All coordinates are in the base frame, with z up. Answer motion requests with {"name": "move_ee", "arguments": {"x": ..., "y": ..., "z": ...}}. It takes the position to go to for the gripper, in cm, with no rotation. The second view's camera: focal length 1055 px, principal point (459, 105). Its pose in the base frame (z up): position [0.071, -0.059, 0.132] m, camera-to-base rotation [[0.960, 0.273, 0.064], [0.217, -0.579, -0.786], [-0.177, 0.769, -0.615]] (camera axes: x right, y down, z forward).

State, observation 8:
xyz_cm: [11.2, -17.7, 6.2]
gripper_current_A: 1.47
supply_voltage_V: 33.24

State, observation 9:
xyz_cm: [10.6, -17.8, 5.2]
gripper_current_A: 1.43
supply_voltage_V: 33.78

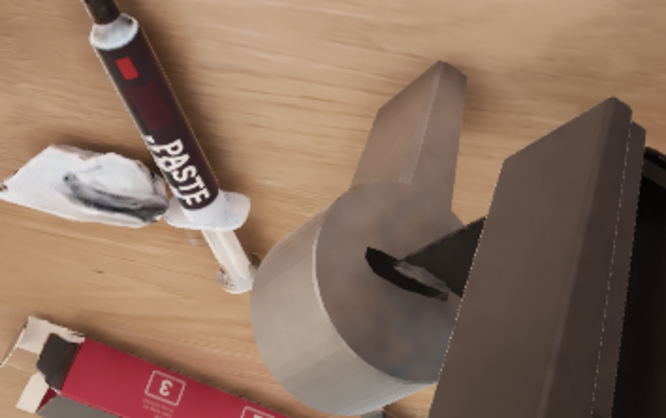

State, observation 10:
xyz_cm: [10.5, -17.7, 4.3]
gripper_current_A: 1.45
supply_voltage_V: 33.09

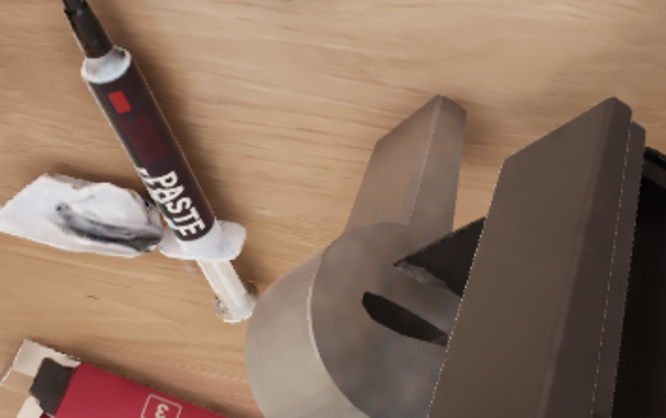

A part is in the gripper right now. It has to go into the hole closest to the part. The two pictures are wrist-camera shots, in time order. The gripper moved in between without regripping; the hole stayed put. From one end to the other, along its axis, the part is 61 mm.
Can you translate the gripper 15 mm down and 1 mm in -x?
{"name": "move_ee", "arguments": {"x": 10.4, "y": -17.7, "z": 2.8}}

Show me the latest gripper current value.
1.45 A

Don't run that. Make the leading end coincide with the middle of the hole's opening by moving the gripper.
{"name": "move_ee", "arguments": {"x": 10.3, "y": -18.0, "z": 5.0}}
